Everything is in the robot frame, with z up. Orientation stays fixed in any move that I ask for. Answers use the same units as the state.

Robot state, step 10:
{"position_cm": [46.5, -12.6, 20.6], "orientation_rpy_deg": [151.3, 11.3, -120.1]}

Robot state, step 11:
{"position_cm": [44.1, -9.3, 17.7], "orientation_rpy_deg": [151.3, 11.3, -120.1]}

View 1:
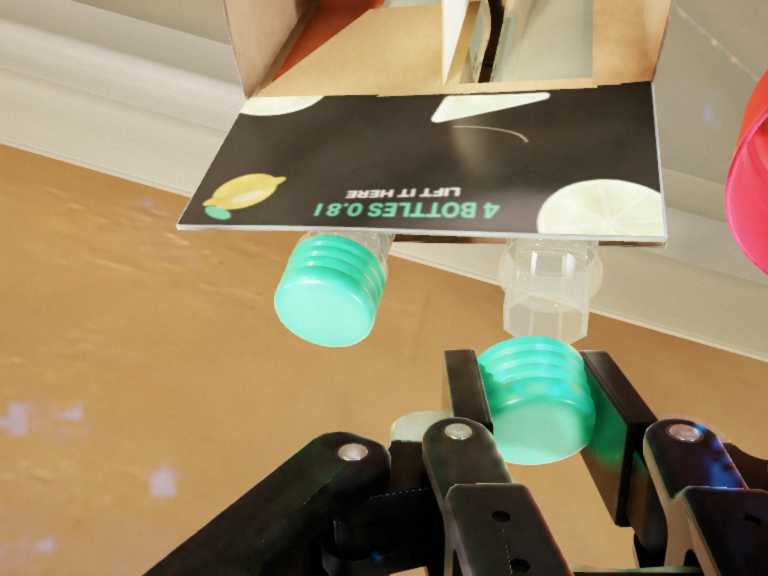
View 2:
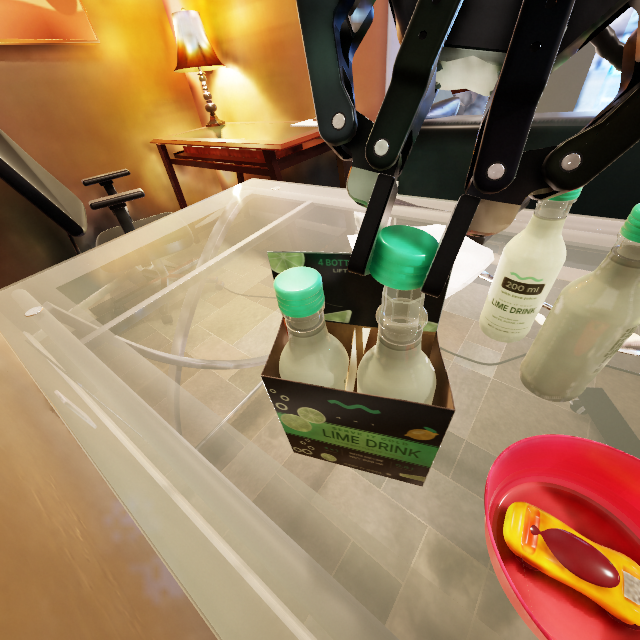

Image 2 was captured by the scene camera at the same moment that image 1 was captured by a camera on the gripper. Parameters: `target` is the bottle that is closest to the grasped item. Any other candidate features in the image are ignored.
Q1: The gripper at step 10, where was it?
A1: [46.5, -12.6, 20.6]
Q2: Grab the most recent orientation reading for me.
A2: [151.3, 11.3, -120.1]
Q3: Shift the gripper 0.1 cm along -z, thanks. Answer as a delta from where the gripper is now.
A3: [0.0, 0.0, -0.1]
